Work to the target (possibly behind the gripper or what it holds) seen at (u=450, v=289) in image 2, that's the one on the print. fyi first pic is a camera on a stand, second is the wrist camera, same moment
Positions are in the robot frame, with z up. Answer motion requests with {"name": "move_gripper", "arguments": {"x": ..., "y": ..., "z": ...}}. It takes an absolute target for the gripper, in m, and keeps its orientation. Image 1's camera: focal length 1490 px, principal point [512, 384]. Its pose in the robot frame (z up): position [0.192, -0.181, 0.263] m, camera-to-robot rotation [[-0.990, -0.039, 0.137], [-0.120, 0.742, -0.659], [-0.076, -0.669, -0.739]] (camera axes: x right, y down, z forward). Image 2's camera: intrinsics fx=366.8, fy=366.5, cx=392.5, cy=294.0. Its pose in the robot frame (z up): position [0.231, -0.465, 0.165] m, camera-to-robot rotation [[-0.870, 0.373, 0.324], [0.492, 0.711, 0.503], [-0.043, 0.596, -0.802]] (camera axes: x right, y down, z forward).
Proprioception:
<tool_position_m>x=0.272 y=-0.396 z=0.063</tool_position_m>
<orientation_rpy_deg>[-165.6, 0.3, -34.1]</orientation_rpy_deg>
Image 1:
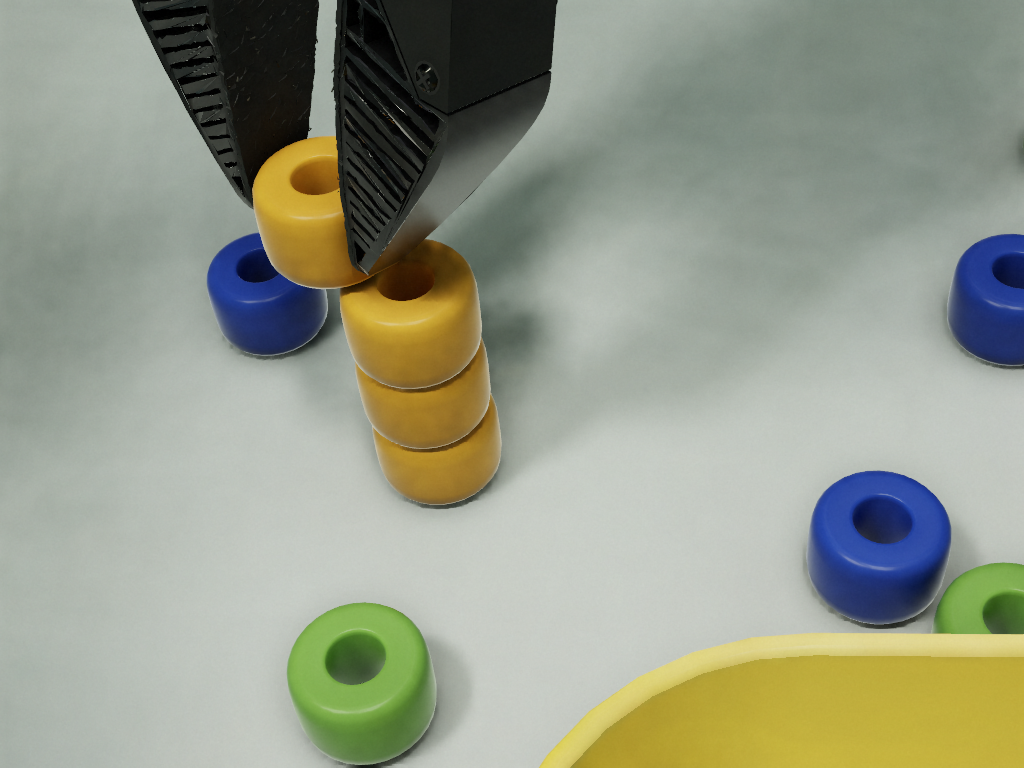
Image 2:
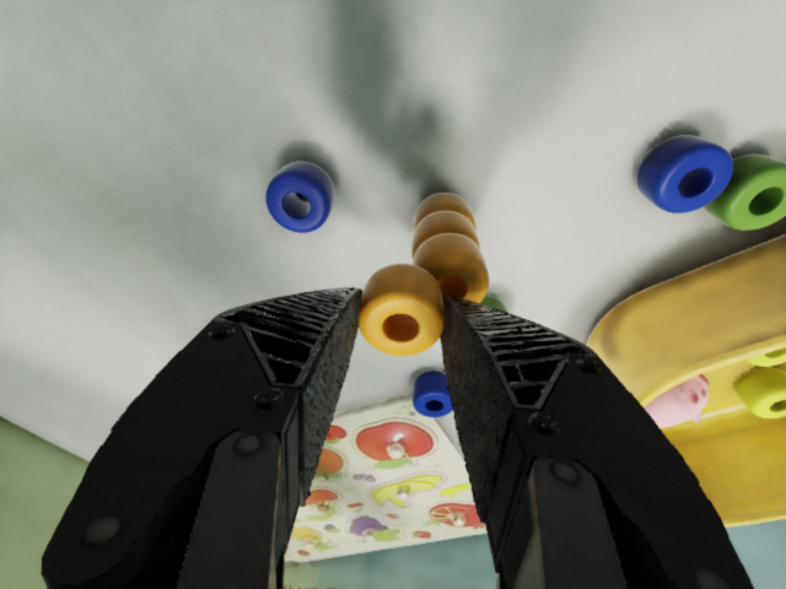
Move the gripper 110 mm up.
{"name": "move_gripper", "arguments": {"x": 0.272, "y": -0.396, "z": 0.173}}
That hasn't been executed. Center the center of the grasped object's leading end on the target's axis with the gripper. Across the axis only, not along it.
{"name": "move_gripper", "arguments": {"x": 0.256, "y": -0.389, "z": 0.063}}
